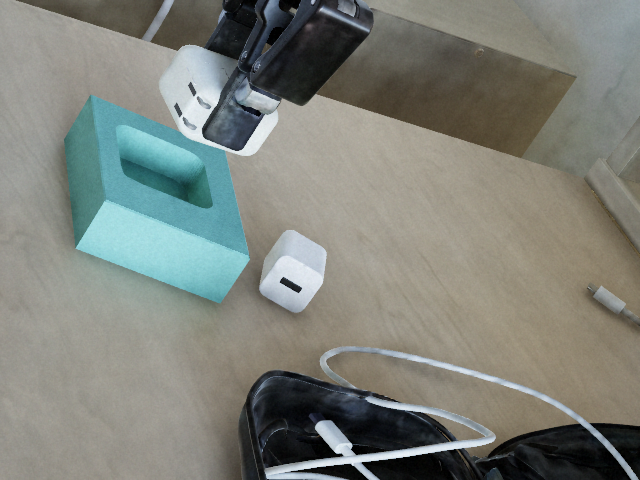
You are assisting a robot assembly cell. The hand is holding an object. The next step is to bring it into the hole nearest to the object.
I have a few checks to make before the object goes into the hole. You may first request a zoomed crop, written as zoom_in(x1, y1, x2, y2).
zoom_in(70, 50, 270, 250)
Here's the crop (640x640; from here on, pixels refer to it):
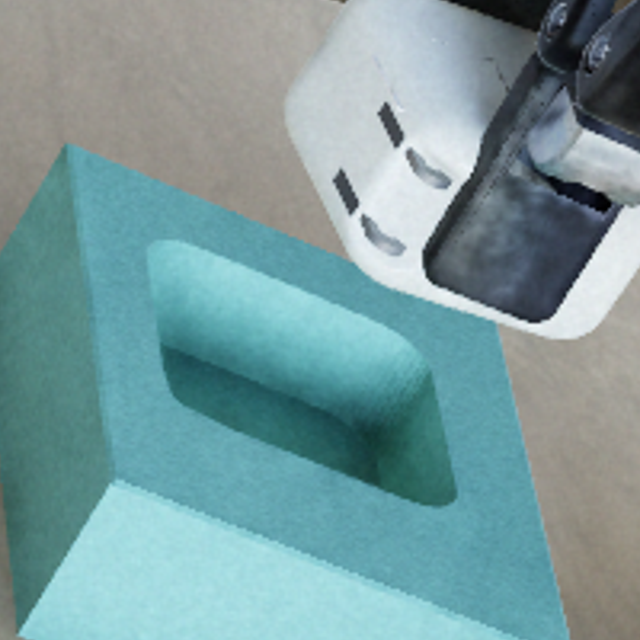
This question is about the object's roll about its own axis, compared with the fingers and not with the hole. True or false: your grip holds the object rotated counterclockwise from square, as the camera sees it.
True
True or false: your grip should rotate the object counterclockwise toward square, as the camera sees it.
False
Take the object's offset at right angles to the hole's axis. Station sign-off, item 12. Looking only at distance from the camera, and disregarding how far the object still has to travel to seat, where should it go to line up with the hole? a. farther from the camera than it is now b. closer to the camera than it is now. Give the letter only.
b
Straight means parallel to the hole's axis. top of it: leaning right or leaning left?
right
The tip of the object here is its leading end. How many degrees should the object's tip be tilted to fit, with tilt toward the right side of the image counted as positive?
2°
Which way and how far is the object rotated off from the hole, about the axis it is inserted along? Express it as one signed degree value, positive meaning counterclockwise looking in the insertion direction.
+14°
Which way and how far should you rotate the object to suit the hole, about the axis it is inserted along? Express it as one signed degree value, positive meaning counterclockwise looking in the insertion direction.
-14°
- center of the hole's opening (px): [300, 371]
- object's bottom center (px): [423, 235]
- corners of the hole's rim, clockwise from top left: [141, 223], [425, 341], [463, 522], [168, 403]
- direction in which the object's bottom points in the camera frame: [-0.54, 0.73, 0.42]
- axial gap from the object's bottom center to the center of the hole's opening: 27 mm
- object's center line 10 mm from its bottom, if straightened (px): [456, 183]
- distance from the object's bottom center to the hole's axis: 7 mm
